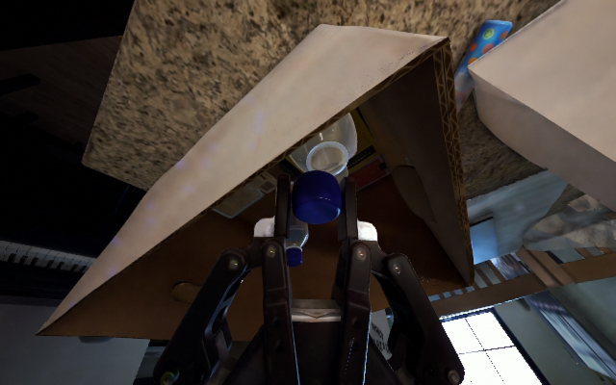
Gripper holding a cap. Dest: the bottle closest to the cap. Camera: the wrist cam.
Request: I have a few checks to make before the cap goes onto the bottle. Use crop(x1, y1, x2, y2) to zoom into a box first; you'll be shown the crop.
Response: crop(260, 140, 380, 260)
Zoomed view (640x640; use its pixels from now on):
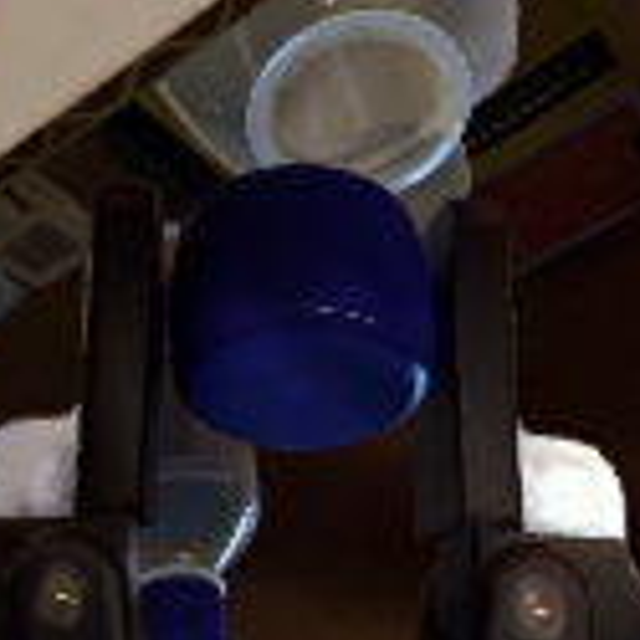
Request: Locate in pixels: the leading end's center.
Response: (297, 245)
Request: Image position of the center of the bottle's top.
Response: (386, 195)
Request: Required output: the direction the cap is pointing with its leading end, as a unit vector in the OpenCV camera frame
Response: [0.00, -0.78, 0.62]
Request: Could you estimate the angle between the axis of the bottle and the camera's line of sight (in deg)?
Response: 42°
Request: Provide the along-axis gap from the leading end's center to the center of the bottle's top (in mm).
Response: 7.5 mm
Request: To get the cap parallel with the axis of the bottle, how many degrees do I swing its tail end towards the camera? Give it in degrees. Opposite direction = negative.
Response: 5
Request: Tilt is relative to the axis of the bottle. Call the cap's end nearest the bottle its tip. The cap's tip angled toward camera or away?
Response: toward
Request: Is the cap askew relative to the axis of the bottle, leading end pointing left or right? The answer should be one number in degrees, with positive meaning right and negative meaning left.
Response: 8
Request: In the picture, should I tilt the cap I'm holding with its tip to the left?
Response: Yes
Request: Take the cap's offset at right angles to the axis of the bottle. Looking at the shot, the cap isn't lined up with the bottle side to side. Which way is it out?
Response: Left
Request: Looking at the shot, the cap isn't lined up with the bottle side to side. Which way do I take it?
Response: Right
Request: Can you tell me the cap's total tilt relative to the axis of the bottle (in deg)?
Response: 10°
